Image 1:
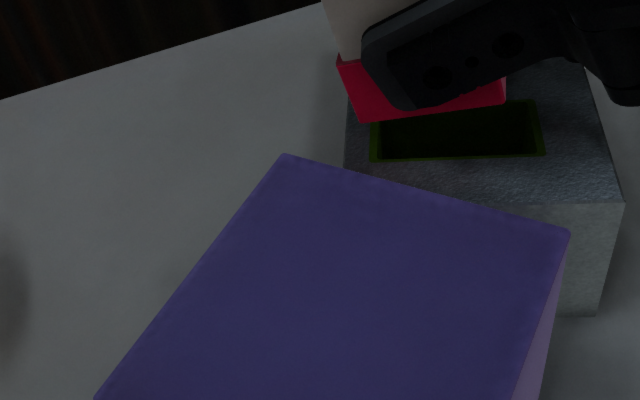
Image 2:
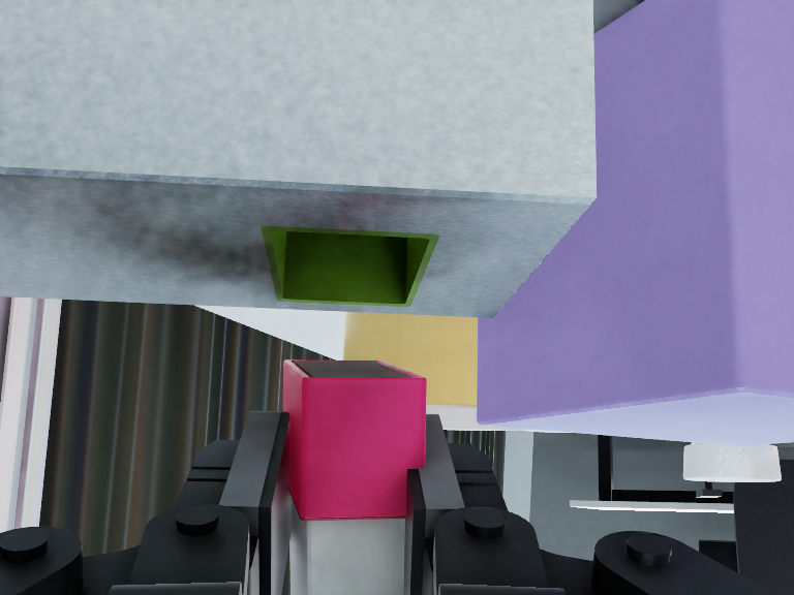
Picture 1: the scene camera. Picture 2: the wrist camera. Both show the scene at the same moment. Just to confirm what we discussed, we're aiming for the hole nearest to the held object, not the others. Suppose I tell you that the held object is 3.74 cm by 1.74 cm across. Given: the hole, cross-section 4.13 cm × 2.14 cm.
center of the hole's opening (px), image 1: (453,130)
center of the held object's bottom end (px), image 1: (432,91)
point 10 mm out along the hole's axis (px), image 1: (454,100)
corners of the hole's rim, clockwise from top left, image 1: (378,108), (527,101), (537,153), (376,159)
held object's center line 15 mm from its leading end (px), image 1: (418,45)
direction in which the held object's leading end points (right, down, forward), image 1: [0.34, 0.65, 0.68]
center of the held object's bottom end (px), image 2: (347,367)
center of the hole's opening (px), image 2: (347,272)
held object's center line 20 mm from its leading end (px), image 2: (345,495)
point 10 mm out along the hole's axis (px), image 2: (344,336)
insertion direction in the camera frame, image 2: [0.03, -0.97, 0.22]
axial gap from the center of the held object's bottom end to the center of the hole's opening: 13.9 mm
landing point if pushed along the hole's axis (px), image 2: (351,281)
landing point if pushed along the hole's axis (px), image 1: (432,132)

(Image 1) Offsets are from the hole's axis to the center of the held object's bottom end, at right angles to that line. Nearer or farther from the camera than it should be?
nearer

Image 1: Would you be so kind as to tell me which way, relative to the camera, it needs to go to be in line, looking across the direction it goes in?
Away from the camera

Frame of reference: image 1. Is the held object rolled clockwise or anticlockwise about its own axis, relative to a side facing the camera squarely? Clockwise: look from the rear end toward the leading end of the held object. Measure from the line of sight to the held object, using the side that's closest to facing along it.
clockwise

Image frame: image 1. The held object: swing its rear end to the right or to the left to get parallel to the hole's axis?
right

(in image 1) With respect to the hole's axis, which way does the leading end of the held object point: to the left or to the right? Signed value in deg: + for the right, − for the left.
13

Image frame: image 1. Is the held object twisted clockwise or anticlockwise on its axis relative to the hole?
clockwise

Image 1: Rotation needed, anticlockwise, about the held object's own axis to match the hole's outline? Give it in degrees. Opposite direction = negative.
7

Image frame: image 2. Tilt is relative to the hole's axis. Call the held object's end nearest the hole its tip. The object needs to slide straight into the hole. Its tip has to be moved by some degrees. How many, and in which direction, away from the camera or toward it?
13 degrees, away from the camera.

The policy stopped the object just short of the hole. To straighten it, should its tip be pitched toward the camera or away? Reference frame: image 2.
Its tip should be pitched away from the camera.
